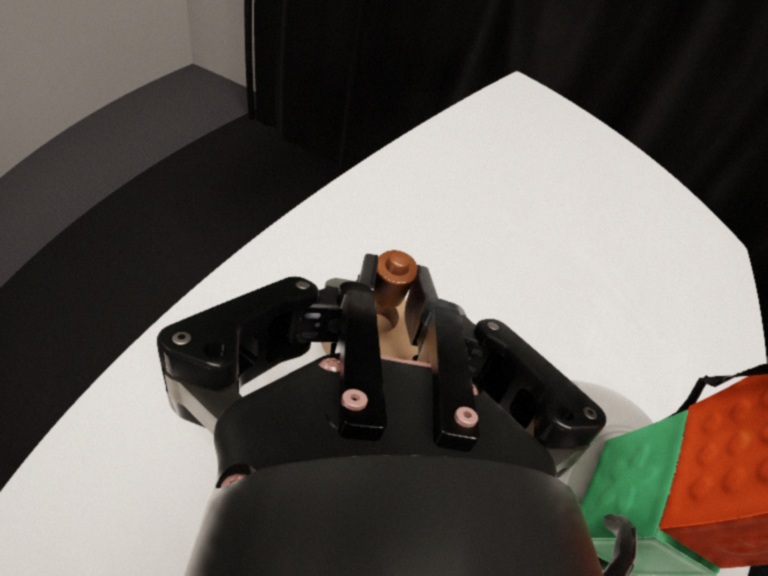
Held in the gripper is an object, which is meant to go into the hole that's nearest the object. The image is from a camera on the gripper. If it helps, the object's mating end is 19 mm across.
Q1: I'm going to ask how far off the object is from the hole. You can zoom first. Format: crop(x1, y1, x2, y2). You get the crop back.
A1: crop(330, 230, 450, 350)
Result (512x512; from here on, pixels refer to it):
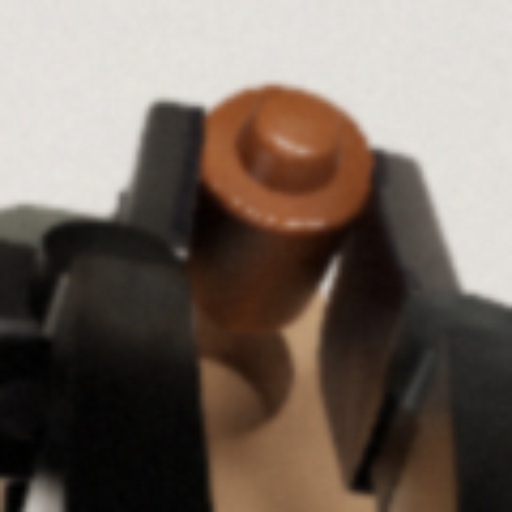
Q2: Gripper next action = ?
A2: It's lined up and straight, so slide it straight in.
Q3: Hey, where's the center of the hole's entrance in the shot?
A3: (215, 364)
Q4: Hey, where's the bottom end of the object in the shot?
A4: (246, 274)
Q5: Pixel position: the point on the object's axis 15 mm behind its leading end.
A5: (271, 202)
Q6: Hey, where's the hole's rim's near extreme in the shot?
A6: (192, 432)
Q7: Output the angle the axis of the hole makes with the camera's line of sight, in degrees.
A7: 29.4
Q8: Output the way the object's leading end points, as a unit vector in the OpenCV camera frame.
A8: [-0.17, 0.55, 0.82]
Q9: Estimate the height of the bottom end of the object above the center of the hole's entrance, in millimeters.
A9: 23
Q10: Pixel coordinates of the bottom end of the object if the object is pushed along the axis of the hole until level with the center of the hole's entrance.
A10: (215, 364)
